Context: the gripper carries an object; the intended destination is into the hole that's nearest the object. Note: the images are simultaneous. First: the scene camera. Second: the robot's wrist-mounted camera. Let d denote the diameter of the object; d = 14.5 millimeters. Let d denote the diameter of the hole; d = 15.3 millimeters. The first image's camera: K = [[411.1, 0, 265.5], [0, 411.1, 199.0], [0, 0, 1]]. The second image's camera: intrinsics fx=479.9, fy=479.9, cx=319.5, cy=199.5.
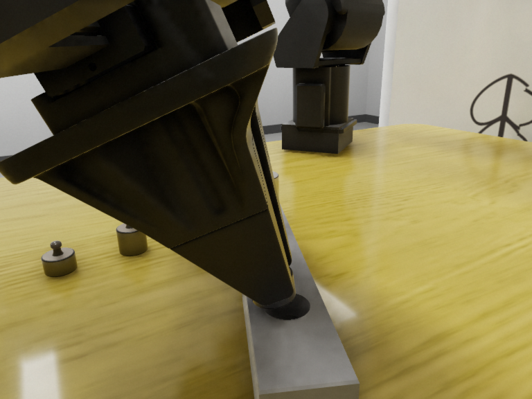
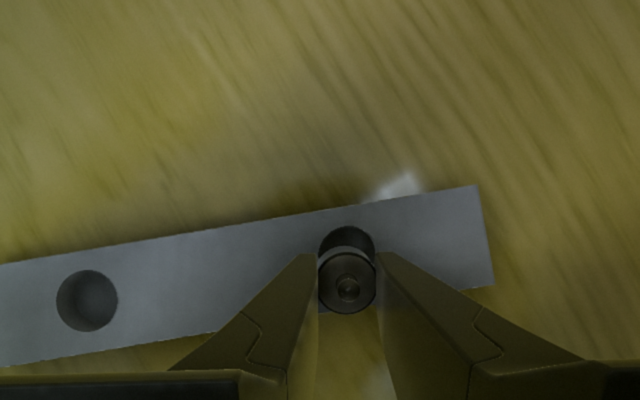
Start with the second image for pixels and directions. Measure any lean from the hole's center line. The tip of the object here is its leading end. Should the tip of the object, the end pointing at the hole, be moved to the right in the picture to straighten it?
Yes
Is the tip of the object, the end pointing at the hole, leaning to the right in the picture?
No
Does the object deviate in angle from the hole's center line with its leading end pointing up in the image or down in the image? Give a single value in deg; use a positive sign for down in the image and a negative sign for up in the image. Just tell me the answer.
-7.7
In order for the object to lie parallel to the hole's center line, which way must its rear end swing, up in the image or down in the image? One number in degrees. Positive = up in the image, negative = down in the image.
7.7
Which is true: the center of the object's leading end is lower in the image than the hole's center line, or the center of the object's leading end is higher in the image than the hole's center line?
Lower
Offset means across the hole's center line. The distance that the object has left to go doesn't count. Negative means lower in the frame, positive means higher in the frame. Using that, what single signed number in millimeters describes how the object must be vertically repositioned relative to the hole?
+4.1 mm
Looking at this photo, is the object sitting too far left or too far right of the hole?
It's sitting too far left.
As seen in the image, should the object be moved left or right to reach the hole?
Right
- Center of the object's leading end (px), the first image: (274, 296)
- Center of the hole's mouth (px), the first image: (286, 305)
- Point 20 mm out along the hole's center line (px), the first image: (286, 250)
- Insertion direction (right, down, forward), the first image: [0.02, 0.94, 0.34]
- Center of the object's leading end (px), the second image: (343, 274)
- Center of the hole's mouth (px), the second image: (348, 256)
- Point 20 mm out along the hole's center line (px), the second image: (354, 264)
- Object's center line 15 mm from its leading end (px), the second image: (349, 292)
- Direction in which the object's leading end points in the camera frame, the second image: [-0.03, -0.09, 1.00]
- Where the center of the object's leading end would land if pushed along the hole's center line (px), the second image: (343, 273)
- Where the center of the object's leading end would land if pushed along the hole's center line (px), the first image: (274, 302)
